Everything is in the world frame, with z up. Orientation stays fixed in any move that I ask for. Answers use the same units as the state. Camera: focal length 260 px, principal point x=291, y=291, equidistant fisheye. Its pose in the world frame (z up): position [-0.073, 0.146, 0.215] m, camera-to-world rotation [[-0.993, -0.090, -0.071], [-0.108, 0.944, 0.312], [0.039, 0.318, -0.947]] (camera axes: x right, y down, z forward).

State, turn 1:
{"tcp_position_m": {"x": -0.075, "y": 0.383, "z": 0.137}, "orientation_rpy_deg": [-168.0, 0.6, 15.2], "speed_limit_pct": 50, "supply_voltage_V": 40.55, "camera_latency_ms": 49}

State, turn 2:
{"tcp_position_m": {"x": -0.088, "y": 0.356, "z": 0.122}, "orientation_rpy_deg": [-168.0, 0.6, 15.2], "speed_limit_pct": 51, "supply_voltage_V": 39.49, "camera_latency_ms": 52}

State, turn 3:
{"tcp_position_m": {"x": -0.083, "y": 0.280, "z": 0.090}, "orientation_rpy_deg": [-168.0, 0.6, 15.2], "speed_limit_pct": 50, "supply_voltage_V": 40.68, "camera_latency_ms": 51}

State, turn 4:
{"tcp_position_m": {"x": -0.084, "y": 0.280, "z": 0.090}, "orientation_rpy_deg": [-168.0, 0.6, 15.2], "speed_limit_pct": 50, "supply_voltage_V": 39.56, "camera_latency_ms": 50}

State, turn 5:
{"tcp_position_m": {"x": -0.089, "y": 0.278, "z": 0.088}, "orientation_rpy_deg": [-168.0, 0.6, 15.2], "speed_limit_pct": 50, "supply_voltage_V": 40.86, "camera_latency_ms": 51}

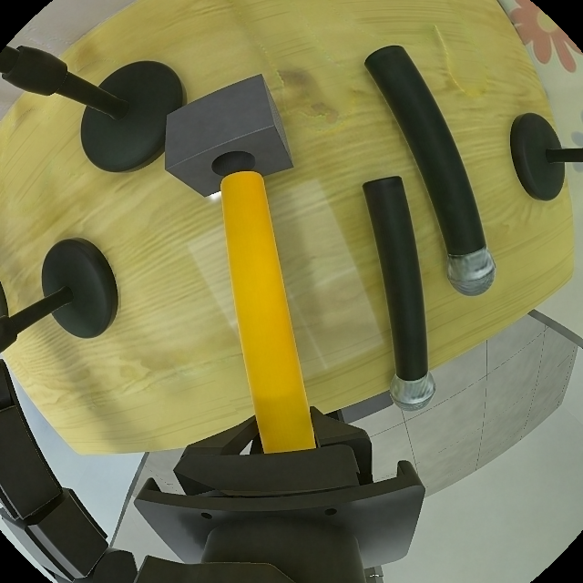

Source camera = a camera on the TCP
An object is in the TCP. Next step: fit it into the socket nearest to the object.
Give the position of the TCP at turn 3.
{"x": -0.083, "y": 0.280, "z": 0.090}
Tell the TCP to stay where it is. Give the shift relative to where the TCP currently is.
{"x": 0.000, "y": 0.000, "z": 0.000}
